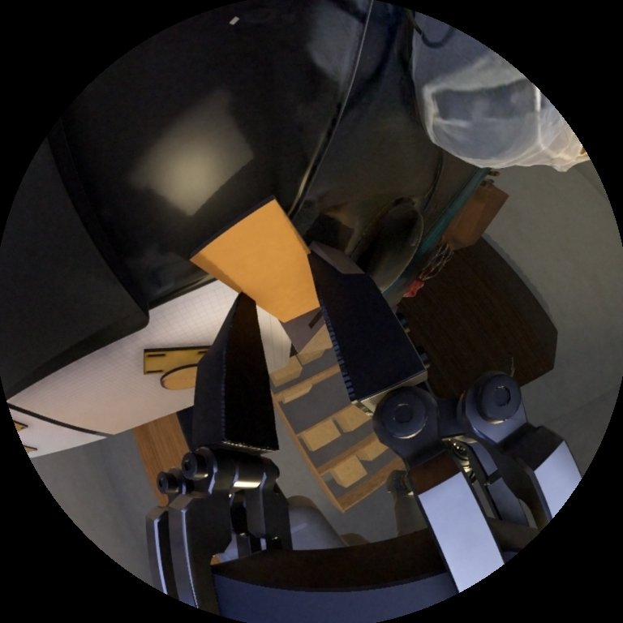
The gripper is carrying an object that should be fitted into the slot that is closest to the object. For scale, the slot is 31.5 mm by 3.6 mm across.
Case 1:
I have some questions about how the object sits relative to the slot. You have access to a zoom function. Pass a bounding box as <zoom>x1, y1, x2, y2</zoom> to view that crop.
<zoom>130, 150, 400, 420</zoom>
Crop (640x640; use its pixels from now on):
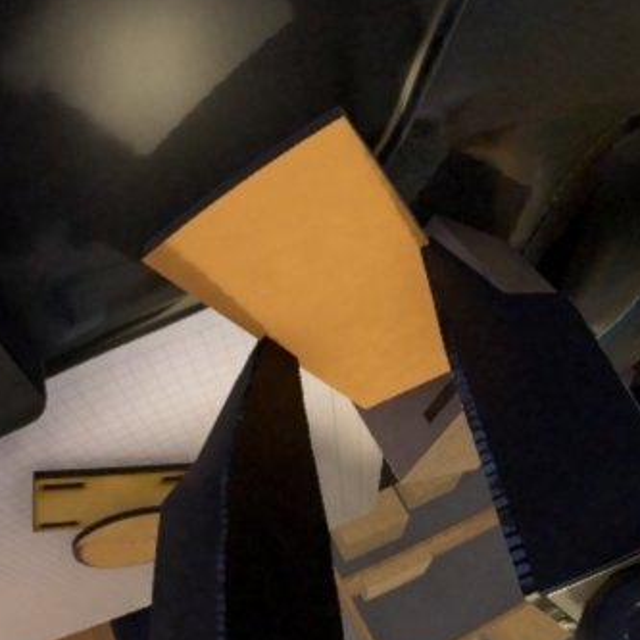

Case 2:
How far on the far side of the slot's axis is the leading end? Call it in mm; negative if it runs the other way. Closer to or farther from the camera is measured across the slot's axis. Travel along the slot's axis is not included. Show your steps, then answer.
Leading end at (428, 375), slot at (460, 376)
Gap along the axis ≈ 18.5 mm
Pushed straight in, it lands at (480, 376)
Its miss has a component of 19.5 px closer to the camera
Scale that way ≈ 3.31 px/mm
Offset = 19.5 / 3.31 = 5.9 mm
=> -5.9

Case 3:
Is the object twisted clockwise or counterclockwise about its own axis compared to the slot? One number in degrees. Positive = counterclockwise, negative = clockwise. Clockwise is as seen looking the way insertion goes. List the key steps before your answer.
Across its leading end, its midline runs from (367, 405) to (493, 344)
Matched to the slot, that would run from (372, 418) to (486, 331)
So it's rolled about 13° clockwise
=> -13

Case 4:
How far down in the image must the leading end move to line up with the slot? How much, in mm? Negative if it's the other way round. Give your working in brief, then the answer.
Leading end at (428, 375), slot at (460, 376)
Gap along the axis ≈ 18.5 mm
Pushed straight in, it lands at (480, 376)
Its miss has a component of 0.7 px up in the image
Scale that way ≈ 4.15 px/mm
Offset = 0.7 / 4.15 = 0.2 mm
=> 0.2

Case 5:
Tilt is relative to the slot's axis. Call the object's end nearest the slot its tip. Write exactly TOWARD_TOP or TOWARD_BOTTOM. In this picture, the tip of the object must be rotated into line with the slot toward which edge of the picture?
TOWARD_TOP

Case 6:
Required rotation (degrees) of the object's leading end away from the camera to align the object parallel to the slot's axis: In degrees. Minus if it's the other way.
-17

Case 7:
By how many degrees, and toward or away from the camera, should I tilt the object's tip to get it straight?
17 degrees, toward the camera.

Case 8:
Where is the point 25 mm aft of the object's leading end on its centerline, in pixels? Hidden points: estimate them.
(372, 319)

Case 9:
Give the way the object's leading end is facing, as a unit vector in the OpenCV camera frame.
[0.38, 0.37, 0.85]

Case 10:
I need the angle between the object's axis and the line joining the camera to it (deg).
33
